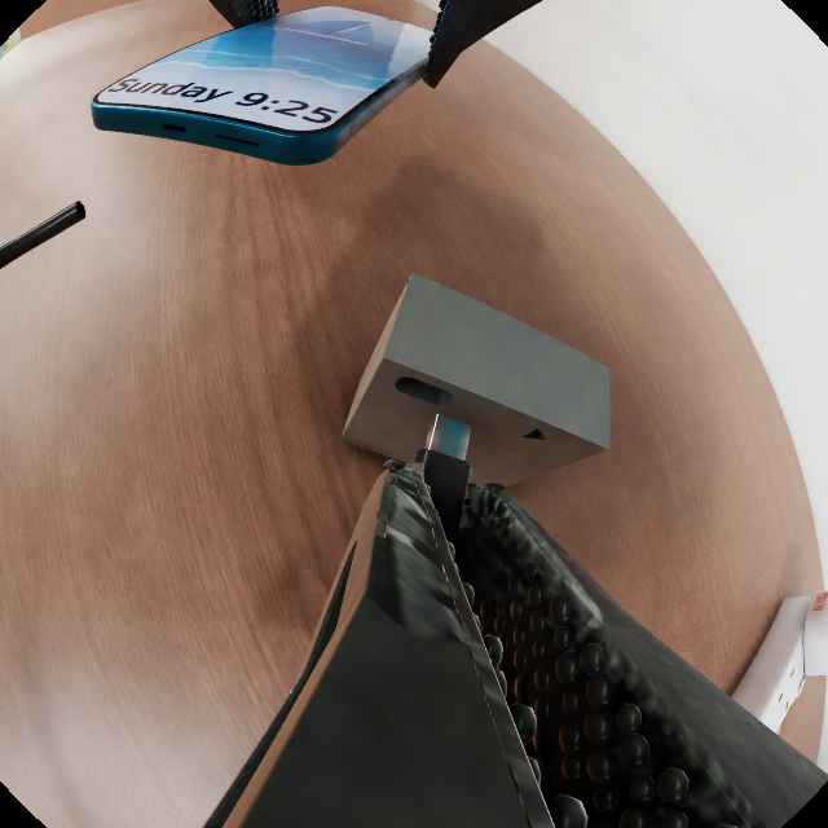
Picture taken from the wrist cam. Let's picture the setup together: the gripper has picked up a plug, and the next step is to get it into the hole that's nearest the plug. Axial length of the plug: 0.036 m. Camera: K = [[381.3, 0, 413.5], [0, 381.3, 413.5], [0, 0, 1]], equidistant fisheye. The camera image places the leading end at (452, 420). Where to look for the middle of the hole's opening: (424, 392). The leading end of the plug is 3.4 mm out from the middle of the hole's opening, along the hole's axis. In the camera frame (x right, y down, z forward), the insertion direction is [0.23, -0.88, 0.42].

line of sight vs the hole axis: 62°
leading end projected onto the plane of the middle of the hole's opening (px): (455, 406)
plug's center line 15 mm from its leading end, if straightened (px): (436, 493)
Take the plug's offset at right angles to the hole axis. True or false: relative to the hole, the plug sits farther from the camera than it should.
True
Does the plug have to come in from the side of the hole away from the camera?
Yes
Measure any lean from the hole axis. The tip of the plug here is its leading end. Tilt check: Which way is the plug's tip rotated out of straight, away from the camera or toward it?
The tip is rotated 2° toward the camera.
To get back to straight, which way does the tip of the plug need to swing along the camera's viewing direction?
Away from the camera
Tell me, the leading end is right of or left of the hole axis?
right
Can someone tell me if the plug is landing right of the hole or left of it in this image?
It's landing right of it.
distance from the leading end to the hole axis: 7.2 mm
